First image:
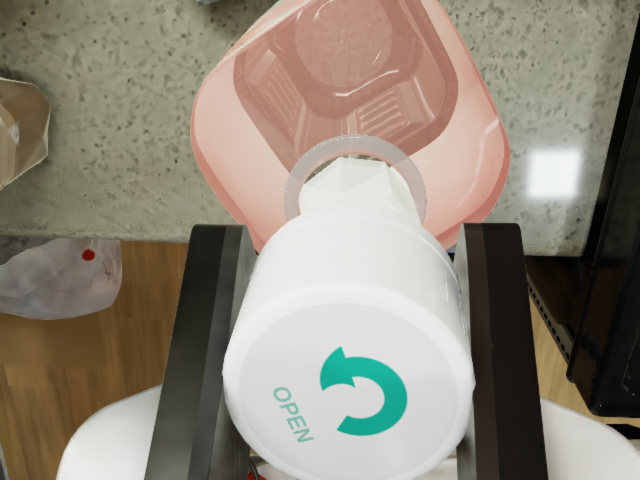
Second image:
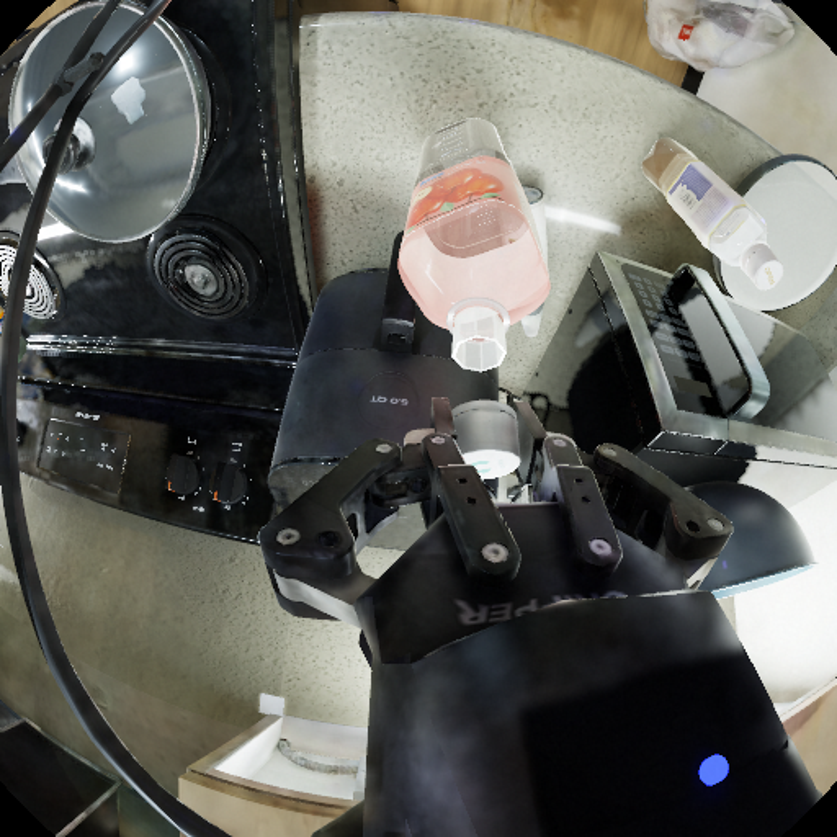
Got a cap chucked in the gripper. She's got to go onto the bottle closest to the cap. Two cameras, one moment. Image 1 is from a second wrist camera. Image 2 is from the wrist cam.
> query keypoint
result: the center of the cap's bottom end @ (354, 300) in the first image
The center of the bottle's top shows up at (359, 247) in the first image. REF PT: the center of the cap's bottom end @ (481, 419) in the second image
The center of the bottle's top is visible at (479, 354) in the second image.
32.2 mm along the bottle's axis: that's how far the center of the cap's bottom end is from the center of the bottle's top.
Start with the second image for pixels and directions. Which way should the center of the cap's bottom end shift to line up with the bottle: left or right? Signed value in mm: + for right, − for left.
-0.5
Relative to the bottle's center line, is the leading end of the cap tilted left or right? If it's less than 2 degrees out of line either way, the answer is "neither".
left
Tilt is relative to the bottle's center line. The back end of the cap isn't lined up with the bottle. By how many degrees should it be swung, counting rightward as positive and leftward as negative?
-4°
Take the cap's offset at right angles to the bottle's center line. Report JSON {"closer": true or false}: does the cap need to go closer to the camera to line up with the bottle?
{"closer": true}
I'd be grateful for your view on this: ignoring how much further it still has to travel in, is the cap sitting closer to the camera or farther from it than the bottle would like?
farther
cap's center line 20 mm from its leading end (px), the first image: (347, 383)
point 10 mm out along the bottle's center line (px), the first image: (360, 271)
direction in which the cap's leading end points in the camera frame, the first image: [0.09, -0.42, 0.90]
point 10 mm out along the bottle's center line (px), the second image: (479, 370)
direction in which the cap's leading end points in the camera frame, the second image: [0.01, -0.85, 0.52]
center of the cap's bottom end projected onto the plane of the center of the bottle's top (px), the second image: (480, 363)
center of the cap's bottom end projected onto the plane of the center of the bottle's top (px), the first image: (350, 216)
